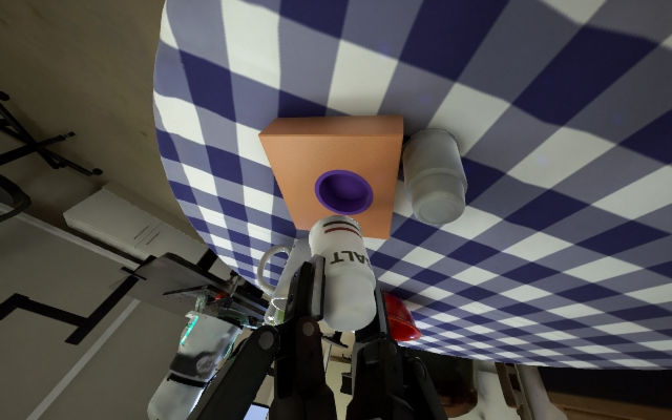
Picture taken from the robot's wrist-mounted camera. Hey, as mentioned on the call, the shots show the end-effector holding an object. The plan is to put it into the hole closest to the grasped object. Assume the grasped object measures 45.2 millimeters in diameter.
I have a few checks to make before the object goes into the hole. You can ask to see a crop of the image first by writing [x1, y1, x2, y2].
[200, 130, 430, 360]
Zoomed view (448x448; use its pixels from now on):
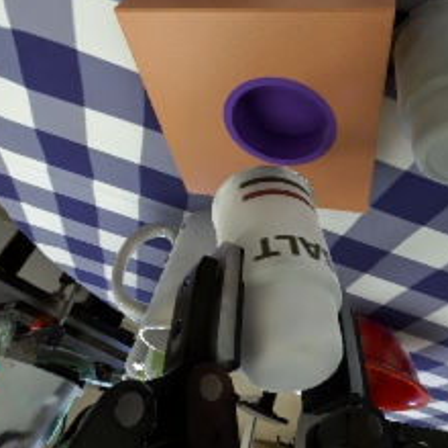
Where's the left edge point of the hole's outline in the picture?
(231, 112)
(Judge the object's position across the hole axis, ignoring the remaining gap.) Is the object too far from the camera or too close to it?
Too far from the camera, by 13 mm.
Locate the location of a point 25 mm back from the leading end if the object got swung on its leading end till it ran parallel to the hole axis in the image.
(249, 259)
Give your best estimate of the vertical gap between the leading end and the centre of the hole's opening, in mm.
38
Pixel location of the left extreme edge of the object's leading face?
(212, 201)
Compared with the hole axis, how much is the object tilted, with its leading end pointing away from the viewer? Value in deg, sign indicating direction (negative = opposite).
20
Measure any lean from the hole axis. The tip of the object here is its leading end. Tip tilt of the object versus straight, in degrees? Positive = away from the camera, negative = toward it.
+20°
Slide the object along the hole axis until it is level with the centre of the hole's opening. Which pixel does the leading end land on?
(281, 146)
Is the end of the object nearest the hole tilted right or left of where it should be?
left
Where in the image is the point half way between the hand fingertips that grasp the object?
(273, 270)
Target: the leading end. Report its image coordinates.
(264, 207)
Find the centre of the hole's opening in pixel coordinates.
(278, 125)
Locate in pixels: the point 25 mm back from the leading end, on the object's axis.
(271, 249)
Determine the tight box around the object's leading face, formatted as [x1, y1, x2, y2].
[211, 163, 314, 246]
